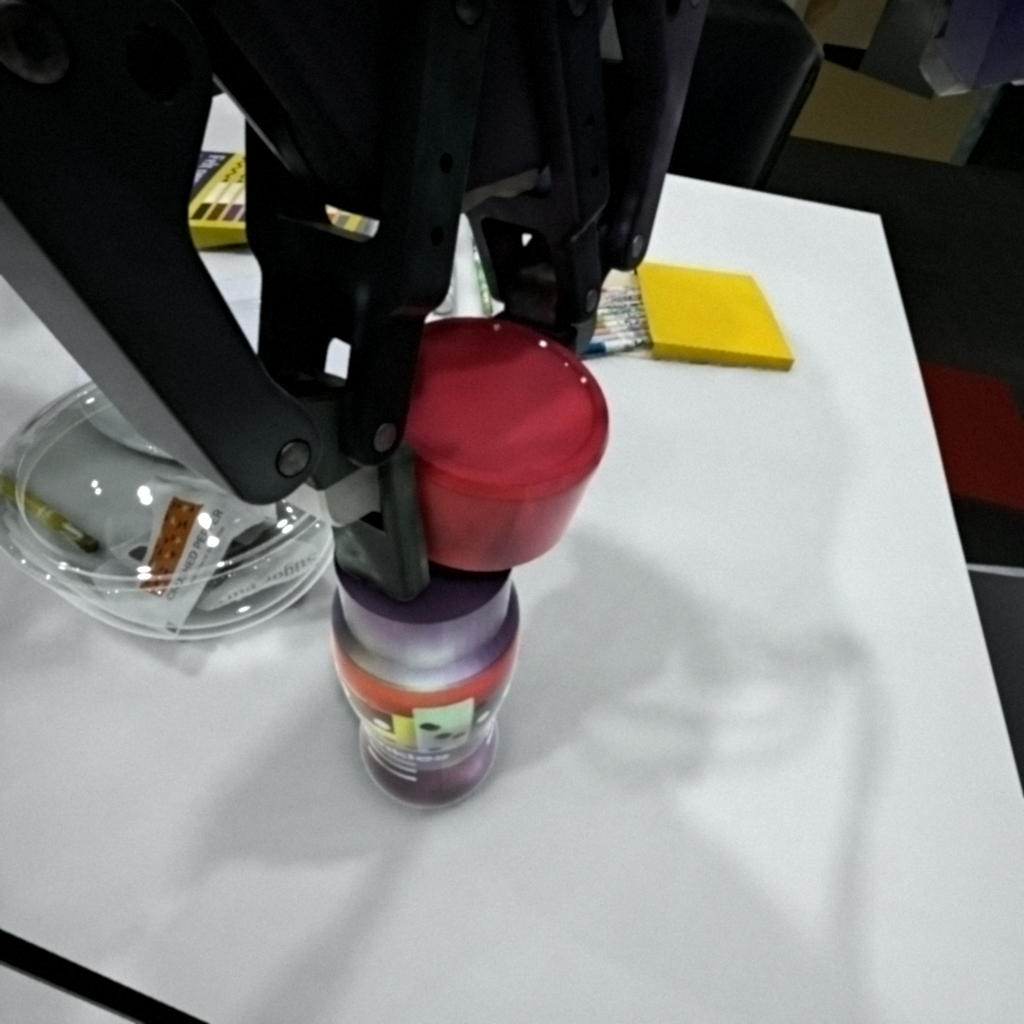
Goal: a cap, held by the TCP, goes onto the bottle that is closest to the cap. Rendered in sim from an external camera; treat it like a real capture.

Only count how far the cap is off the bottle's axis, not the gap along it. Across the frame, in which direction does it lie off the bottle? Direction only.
right
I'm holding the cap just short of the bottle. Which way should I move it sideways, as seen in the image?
Left.
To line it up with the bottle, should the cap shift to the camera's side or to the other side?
the camera's side
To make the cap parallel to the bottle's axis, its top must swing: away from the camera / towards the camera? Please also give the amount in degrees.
Away, 5°
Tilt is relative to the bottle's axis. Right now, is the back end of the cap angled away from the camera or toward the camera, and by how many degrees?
Toward the camera, 5 degrees
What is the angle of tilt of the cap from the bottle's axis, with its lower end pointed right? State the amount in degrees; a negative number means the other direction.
-7
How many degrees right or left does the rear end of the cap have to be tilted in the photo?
7° left.
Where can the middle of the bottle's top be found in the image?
(424, 548)
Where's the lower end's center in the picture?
(473, 478)
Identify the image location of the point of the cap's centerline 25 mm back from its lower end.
(492, 398)
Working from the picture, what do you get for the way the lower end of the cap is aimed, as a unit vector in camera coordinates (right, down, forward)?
[-0.20, 0.62, 0.76]
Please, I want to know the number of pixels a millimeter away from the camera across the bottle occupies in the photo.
3.3
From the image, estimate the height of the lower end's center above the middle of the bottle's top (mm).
11 mm
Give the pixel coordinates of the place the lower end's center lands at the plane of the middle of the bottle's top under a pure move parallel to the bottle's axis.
(471, 511)
